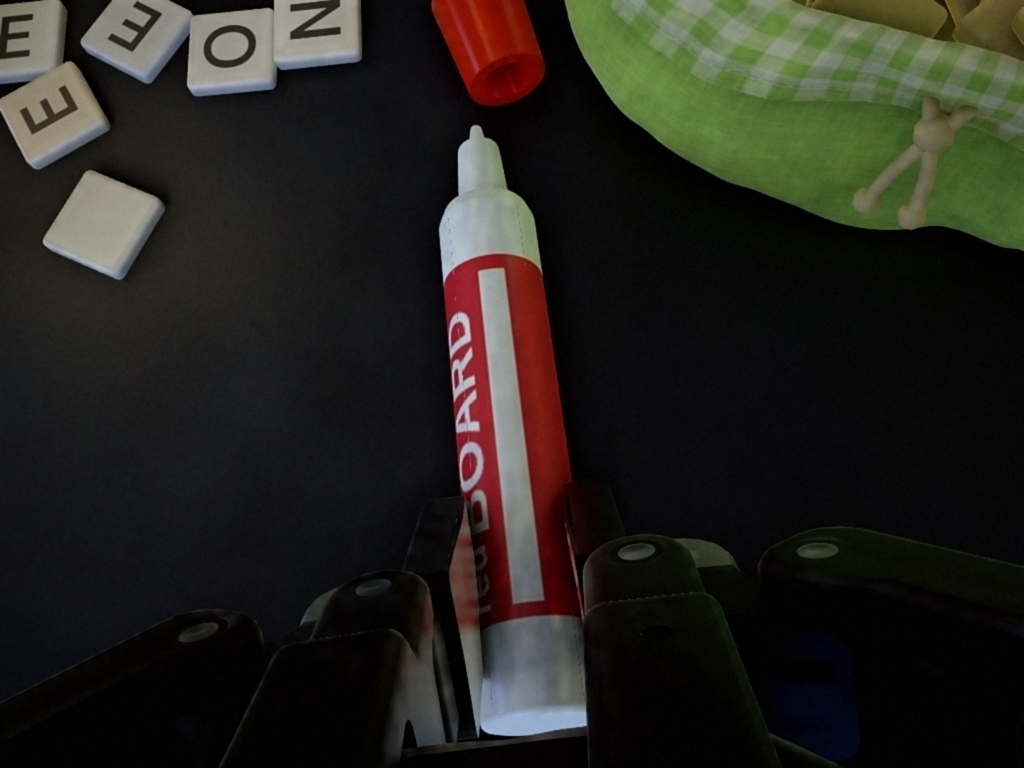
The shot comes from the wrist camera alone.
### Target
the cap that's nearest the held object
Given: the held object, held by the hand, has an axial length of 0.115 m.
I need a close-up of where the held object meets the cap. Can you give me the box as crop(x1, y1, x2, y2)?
crop(370, 30, 610, 270)
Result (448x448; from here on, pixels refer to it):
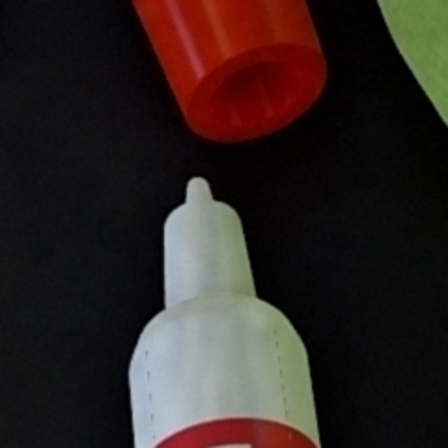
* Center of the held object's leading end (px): (197, 182)
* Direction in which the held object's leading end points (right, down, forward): [-0.10, -0.87, 0.49]
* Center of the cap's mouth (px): (256, 95)
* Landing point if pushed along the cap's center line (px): (177, 129)
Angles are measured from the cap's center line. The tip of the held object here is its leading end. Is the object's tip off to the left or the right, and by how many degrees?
The right, 10°
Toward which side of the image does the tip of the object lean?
Right
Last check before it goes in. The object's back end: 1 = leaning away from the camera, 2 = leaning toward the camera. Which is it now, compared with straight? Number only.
2
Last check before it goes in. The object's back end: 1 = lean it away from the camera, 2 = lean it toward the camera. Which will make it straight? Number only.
1
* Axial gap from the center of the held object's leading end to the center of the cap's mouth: 7.0 mm
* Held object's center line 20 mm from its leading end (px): (214, 328)
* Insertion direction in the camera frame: [-0.31, -0.90, 0.30]
